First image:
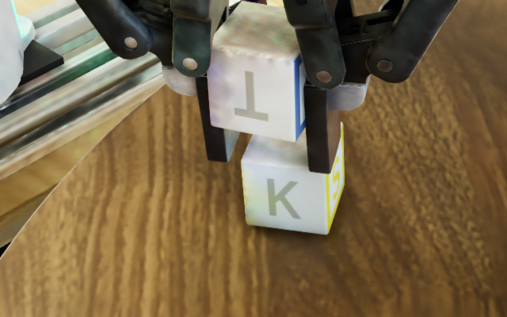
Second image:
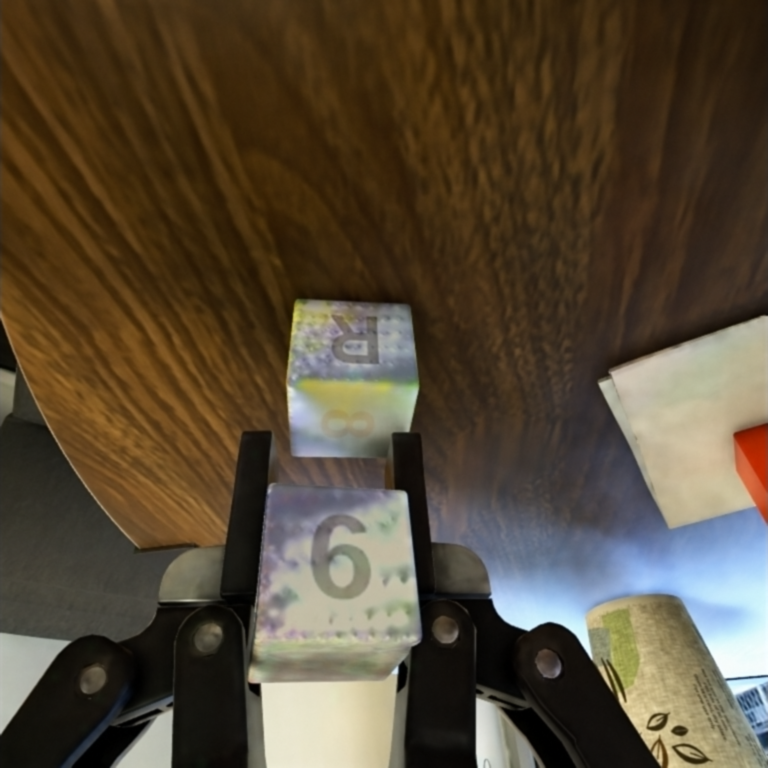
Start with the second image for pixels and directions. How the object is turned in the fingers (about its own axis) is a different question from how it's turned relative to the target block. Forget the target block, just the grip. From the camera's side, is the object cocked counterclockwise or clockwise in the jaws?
clockwise

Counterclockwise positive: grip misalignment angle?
-8.7°

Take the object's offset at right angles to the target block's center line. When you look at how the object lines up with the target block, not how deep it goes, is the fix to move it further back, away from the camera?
No

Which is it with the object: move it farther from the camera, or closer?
Move it closer to the camera, 10.4 mm.

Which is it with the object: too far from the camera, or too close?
Too far from the camera, 10.4 mm.

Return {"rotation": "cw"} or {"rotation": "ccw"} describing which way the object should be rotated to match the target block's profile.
{"rotation": "ccw"}

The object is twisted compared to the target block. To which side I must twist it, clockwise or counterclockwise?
Counterclockwise

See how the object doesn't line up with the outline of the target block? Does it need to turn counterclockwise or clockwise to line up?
counterclockwise

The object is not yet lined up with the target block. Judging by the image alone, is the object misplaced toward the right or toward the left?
Toward the left

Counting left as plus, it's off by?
4.8 mm
